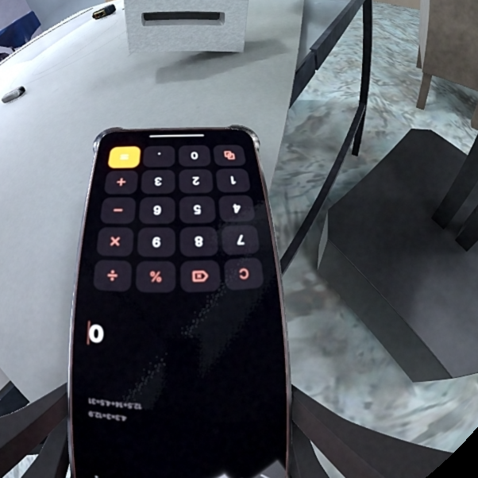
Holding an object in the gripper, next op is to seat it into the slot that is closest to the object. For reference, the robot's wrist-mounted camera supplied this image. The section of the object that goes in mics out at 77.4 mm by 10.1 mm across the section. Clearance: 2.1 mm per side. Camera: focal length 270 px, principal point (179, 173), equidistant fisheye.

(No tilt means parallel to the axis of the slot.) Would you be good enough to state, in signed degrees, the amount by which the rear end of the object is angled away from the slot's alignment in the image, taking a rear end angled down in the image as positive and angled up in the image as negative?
+11°

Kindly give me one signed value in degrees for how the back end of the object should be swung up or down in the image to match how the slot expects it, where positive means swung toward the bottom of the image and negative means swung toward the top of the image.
-11°

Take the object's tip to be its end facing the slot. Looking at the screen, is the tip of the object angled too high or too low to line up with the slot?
Too high

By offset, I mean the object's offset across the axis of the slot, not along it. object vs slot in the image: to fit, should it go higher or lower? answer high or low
high

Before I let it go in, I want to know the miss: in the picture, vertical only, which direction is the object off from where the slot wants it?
Down

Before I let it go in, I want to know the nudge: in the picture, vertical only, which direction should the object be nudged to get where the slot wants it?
Up

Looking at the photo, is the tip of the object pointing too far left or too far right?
It's pointing too far right.

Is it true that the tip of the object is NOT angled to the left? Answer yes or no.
yes

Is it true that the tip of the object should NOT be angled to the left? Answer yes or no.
no

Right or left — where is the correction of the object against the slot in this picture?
Right
